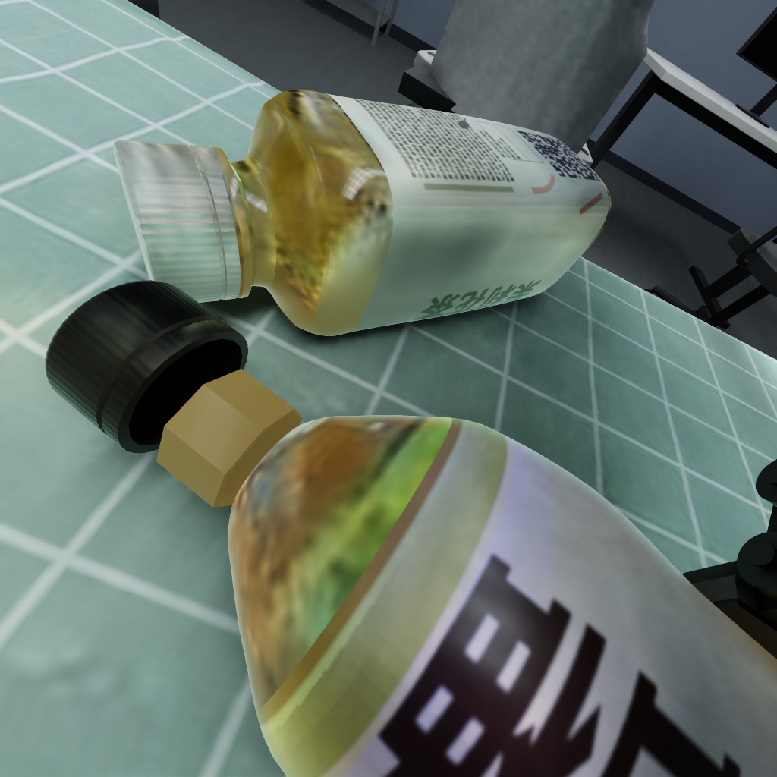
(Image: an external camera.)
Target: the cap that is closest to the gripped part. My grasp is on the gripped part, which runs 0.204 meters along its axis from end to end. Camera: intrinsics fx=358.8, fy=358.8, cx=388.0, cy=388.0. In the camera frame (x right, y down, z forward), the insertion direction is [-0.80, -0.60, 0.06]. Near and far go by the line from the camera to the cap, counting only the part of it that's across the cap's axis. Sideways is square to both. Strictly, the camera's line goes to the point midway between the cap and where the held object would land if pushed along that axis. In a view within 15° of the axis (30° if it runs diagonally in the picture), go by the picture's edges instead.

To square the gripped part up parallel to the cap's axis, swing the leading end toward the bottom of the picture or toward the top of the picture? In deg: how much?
0 degrees
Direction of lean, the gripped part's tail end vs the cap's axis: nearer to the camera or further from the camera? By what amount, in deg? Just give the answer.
nearer, 4 degrees
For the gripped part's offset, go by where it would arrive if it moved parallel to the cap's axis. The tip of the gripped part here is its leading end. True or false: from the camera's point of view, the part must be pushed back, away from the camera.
False
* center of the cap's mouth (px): (192, 392)
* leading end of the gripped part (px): (210, 417)
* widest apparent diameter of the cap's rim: 142 px
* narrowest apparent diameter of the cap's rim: 61 px
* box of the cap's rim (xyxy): [129, 339, 241, 444]
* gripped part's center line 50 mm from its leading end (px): (400, 565)
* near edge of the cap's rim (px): (164, 369)
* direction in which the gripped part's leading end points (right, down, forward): [-0.81, -0.58, 0.11]
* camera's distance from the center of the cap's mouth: 8.4 cm
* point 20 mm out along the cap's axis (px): (268, 451)
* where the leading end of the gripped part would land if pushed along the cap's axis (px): (193, 404)
